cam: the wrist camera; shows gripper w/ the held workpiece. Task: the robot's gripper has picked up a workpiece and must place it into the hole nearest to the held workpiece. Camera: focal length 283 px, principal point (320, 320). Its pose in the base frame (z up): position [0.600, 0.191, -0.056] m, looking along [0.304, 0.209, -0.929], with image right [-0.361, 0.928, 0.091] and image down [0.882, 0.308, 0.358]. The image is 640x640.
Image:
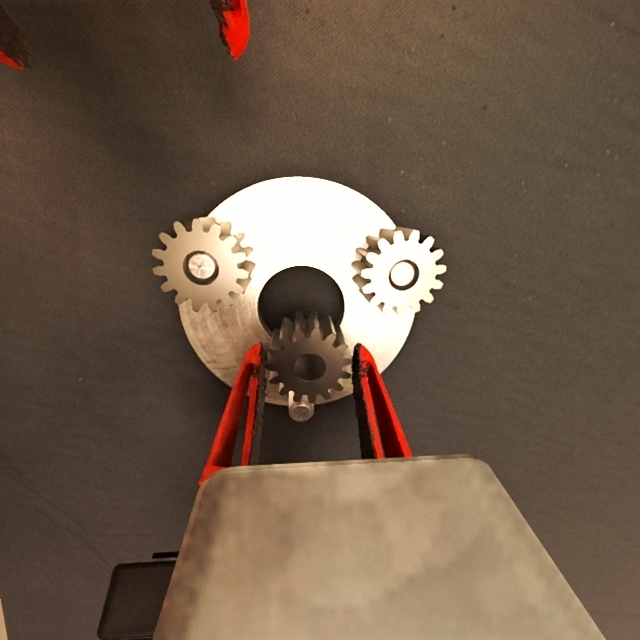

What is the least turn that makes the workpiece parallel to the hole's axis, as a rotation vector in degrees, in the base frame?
[-1, 0, 0]
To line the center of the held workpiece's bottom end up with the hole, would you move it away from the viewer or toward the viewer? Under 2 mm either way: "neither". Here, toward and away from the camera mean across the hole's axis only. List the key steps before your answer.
Leading end at (308, 344), hole at (301, 308)
Gap along the axis ≈ 11.0 mm
Pushed straight in, it lands at (307, 336)
Its miss has a component of 28.4 px away from the viewer
Scale that way ≈ 1.57 px/mm
Offset = 28.4 / 1.57 = 18.1 mm
=> toward
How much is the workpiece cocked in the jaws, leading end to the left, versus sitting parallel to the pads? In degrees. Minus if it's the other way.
0
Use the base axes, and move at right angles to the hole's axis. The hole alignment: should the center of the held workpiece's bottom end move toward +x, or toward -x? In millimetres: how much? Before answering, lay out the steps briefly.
Move to the right ≈ -1.4 mm, along [-0.44, 0.90, 0.00]
Move away from the viewer ≈ -18.2 mm, along [0.90, 0.44, 0.00]
x: -1.4 × -0.44 + -18.2 × 0.9 = -15.8 mm
=> -x, 15.8 mm
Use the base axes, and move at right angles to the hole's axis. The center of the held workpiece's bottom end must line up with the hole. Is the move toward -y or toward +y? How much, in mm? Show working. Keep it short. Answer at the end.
Move to the right ≈ -1.4 mm, along [-0.44, 0.90, 0.00]
Move away from the viewer ≈ -18.2 mm, along [0.90, 0.44, 0.00]
y: -1.4 × 0.9 + -18.2 × 0.44 = -9.3 mm
=> -y, 9.3 mm
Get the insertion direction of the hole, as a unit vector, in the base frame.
[0.00, 0.00, -1.00]
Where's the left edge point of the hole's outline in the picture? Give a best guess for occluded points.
(257, 313)
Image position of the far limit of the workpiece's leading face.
(311, 376)
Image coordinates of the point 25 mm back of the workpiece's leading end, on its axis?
(309, 367)
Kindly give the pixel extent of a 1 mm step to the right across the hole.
1.7
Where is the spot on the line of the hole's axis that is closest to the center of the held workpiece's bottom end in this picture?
(302, 315)
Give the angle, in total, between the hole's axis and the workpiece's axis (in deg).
1°
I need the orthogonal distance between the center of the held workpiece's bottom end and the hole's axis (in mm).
18.2 mm
